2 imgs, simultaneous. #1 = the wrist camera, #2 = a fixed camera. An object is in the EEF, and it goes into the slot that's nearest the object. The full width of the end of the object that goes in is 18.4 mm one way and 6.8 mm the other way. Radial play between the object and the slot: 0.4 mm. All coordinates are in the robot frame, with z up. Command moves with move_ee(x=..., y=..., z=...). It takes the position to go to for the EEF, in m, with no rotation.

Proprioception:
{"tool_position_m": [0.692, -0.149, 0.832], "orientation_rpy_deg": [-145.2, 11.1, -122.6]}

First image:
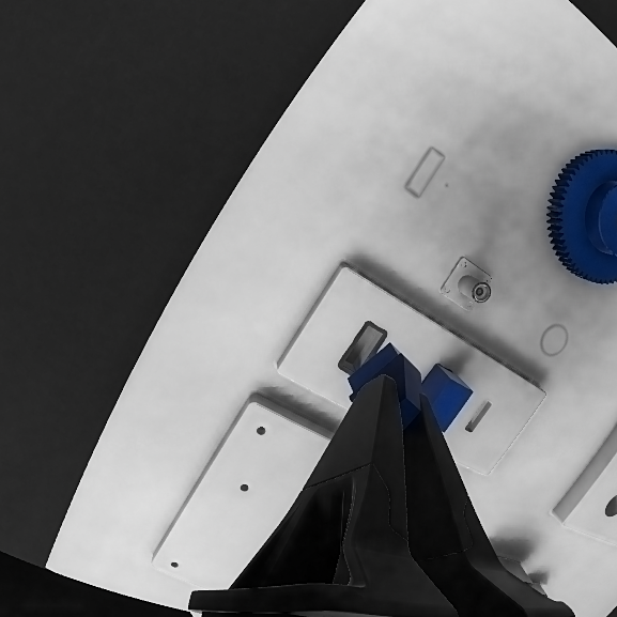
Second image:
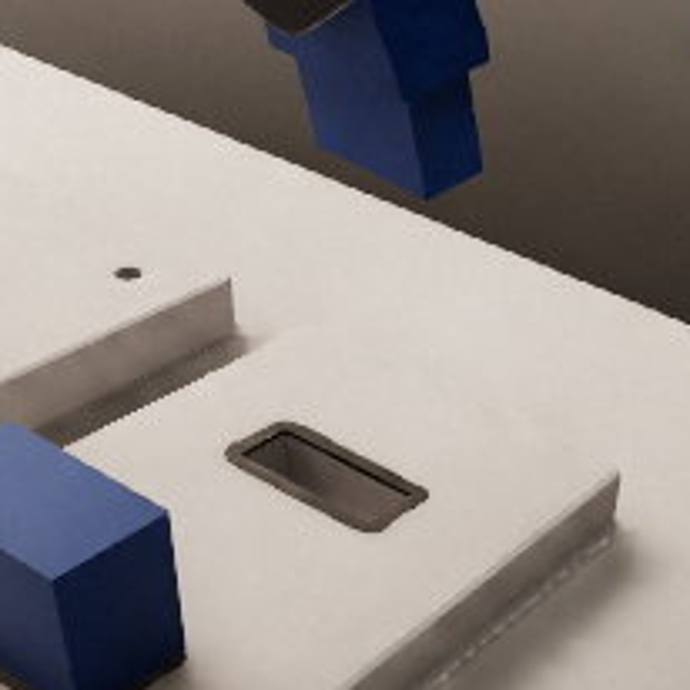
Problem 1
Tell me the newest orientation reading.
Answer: [-145.2, 11.1, -122.6]
